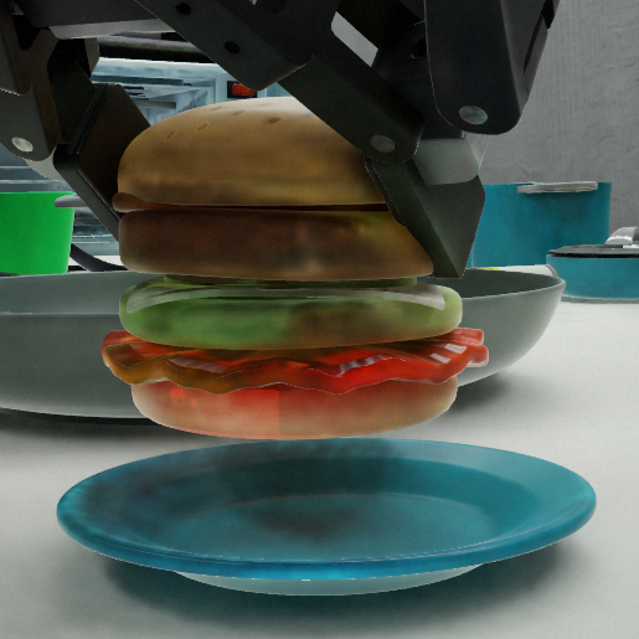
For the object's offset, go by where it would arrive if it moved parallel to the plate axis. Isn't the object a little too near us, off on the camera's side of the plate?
No
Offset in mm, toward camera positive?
-24.1 mm
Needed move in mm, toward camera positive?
24.1 mm
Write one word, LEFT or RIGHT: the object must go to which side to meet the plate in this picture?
RIGHT
